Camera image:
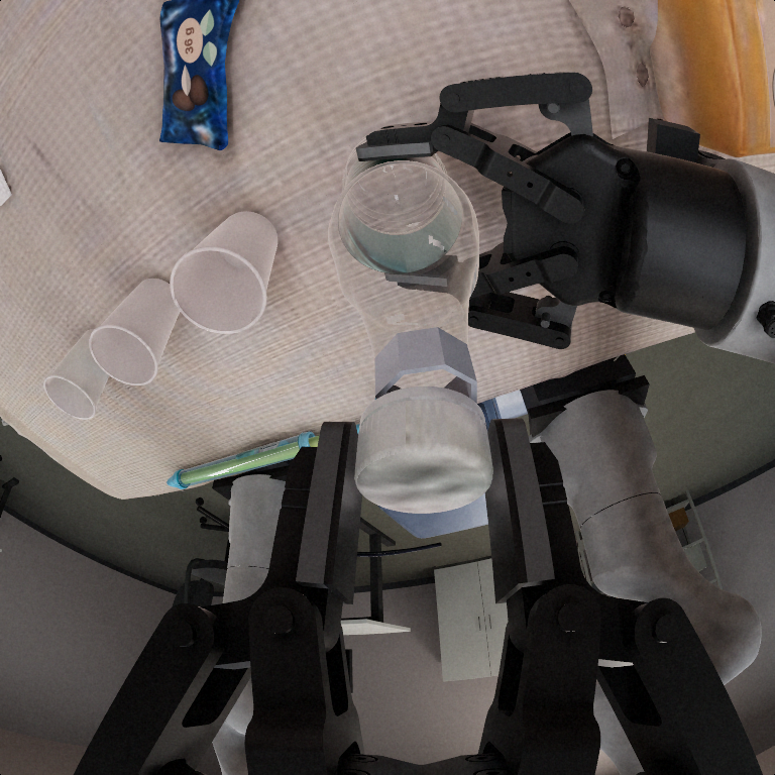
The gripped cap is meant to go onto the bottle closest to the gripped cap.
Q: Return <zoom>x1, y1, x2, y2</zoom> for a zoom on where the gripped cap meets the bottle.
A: <zoom>310, 310, 500, 500</zoom>
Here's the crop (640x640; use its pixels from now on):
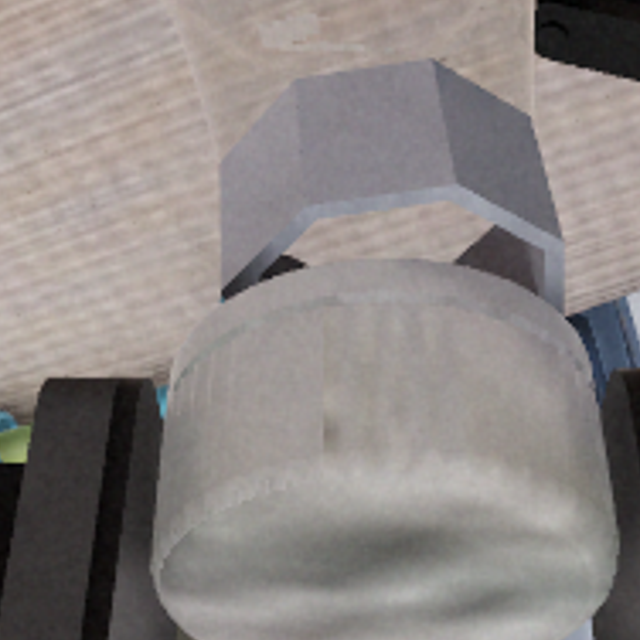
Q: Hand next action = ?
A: Tilt the gripped cap's back end 4° right, pivoting on its leading end. Move the gripped cap 2.2 mm right and 5.0 mm towards the camera. Then push it straight on.
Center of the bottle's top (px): (399, 313)
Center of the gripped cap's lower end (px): (380, 398)
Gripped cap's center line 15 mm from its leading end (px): (385, 578)
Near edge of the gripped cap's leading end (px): (361, 256)
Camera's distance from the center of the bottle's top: 9.3 cm
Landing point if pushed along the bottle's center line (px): (376, 359)
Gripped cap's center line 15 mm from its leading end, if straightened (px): (400, 577)
